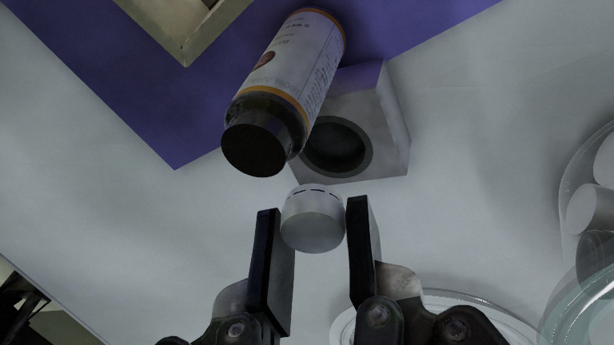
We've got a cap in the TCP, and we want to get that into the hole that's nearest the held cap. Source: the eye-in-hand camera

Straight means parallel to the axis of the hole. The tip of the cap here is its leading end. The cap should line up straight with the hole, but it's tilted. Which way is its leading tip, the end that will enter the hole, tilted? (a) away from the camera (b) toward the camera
a
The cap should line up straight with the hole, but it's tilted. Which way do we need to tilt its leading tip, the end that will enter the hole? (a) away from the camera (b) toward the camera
b
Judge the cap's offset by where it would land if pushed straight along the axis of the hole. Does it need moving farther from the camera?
No.
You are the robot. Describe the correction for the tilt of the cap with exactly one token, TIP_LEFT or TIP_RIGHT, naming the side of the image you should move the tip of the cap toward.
TIP_RIGHT
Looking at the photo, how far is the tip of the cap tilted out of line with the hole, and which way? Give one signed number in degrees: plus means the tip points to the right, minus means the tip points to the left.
-10°
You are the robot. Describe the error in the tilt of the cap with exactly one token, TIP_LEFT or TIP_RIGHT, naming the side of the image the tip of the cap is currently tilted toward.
TIP_LEFT
